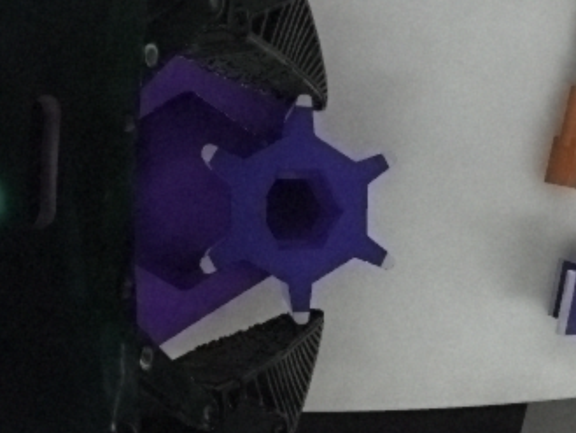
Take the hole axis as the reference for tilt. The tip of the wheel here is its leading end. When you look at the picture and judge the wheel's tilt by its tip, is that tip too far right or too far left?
The tip is too far right.
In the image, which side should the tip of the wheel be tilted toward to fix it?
Left
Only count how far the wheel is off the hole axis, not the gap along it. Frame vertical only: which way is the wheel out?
Toward the bottom
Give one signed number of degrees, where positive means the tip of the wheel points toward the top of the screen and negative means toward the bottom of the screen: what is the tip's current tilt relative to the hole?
-10.5
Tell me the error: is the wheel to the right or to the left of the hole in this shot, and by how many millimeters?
To the right, 39 millimeters
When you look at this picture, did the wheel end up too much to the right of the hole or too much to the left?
right
